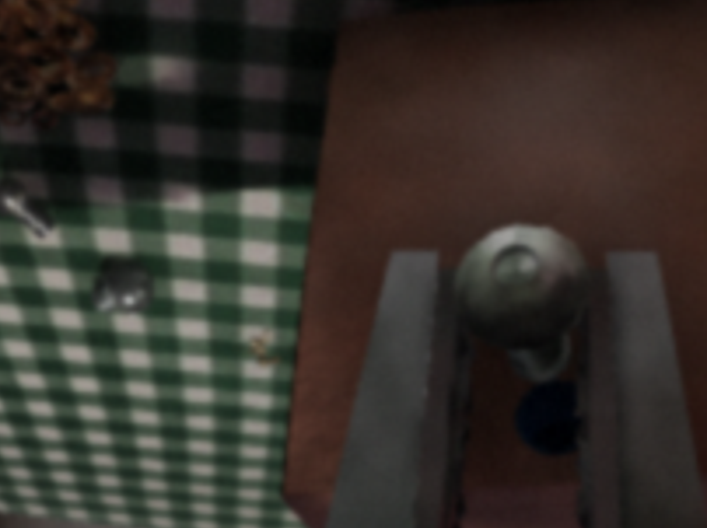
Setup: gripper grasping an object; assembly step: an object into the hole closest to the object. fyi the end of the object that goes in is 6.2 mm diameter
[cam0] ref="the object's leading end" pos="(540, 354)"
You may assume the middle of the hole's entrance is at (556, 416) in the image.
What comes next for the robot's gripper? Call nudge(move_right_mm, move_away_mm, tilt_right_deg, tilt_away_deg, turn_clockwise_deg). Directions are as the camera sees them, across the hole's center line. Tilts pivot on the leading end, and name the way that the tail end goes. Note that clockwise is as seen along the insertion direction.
nudge(0.3, 0.1, 2, -1, 0)

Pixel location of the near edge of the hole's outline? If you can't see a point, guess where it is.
(564, 450)

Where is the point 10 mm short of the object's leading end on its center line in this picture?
(525, 300)

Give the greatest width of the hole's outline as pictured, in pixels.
75

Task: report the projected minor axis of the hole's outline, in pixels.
66

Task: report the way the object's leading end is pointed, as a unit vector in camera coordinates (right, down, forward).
[0.13, 0.49, 0.86]

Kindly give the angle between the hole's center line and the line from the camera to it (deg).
25

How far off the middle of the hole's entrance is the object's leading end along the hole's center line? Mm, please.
14.8 mm

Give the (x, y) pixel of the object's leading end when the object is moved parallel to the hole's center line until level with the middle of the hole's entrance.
(554, 418)
